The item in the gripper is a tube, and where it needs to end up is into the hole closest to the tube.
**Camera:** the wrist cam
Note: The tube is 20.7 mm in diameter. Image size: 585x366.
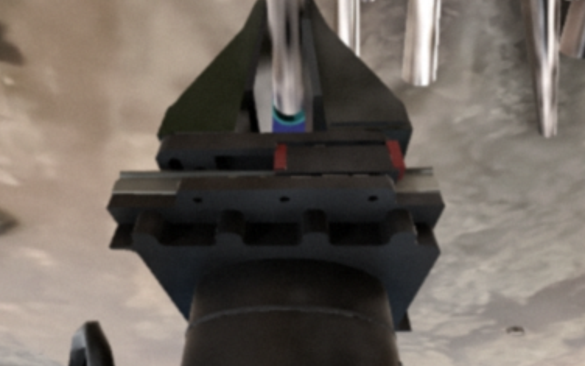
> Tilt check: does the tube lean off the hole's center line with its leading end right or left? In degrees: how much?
3 deg left
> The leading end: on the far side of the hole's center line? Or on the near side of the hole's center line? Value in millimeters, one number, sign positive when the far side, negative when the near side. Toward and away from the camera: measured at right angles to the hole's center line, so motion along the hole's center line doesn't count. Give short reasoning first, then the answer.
Leading end at [289, 99], hole at [290, 106]
Gap along the axis ≈ 4.0 mm
Pushed straight in, it lands at [290, 102]
Its miss has a component of 3.5 px to the far side
Scale that way ≈ 1.35 px/mm
Offset = 3.5 / 1.35 = 2.6 mm
=> 2.6
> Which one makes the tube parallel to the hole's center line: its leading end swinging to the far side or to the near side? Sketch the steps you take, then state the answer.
If it were straight, the tube would be seen about 30° from end-on
It's seen about 23° from end-on
Its rear end leans 30 - 23 = 7° to the near side, so its leading end points to the far side
=> Near side
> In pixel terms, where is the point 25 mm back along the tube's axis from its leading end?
[289, 82]
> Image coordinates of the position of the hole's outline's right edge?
[307, 103]
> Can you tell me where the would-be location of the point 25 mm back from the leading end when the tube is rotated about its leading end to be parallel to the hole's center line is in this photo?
[285, 78]
